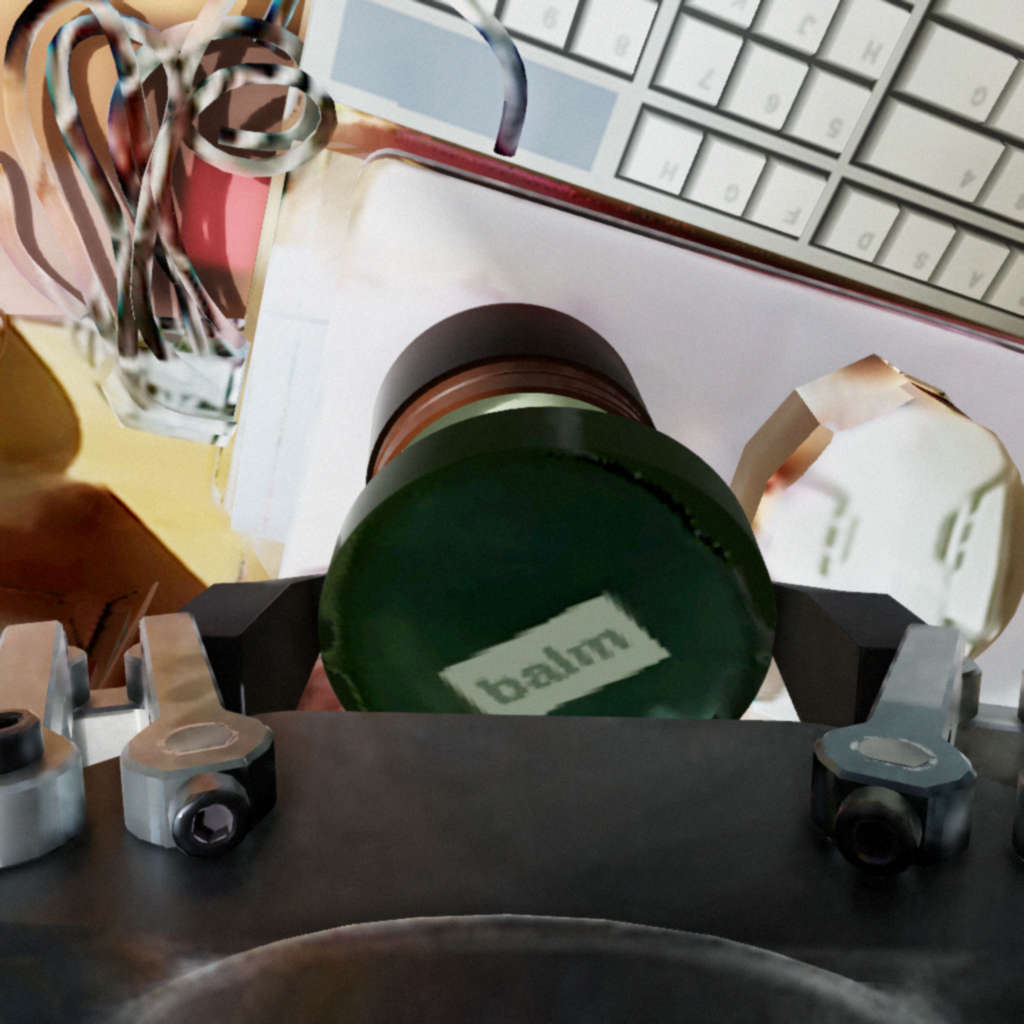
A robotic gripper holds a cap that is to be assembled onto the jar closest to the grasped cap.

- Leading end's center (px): [544, 597]
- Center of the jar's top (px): [522, 526]
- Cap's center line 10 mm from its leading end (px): [545, 631]
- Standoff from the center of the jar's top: 43.6 mm
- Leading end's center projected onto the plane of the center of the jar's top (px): [523, 481]
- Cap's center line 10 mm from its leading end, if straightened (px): [550, 631]
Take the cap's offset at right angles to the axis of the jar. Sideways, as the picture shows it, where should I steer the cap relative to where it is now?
Further left
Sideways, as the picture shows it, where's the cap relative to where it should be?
Too far right
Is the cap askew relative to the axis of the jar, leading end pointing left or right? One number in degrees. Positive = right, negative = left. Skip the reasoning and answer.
5.0
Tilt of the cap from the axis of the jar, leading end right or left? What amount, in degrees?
5.0 deg right
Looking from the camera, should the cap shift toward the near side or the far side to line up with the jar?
Far side
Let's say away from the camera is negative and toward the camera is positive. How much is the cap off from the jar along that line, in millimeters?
+12.3 mm
